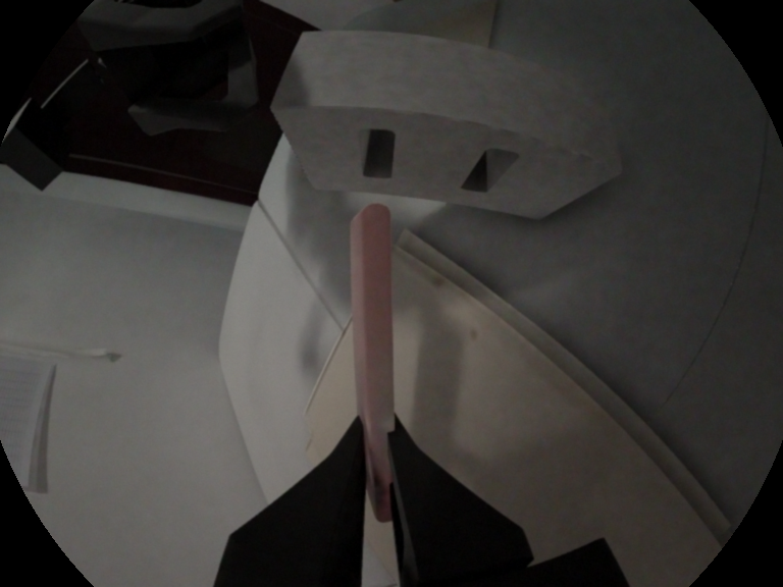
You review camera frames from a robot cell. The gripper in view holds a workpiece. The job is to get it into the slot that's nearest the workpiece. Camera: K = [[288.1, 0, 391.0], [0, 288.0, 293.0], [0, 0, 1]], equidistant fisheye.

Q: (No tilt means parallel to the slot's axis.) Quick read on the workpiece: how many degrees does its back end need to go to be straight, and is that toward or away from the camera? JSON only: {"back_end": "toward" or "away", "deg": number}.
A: {"back_end": "toward", "deg": 9}
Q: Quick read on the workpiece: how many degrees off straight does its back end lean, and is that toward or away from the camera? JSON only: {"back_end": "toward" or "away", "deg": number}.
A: {"back_end": "away", "deg": 9}
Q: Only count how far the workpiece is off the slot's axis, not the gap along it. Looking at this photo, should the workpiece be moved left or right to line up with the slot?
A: It should be moved right.
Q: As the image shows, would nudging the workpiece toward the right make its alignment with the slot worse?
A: No
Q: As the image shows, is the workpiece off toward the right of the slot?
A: No
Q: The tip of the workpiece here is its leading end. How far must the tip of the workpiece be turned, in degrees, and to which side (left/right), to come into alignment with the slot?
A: 8 degrees, right
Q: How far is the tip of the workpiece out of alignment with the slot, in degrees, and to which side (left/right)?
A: 8 degrees, left
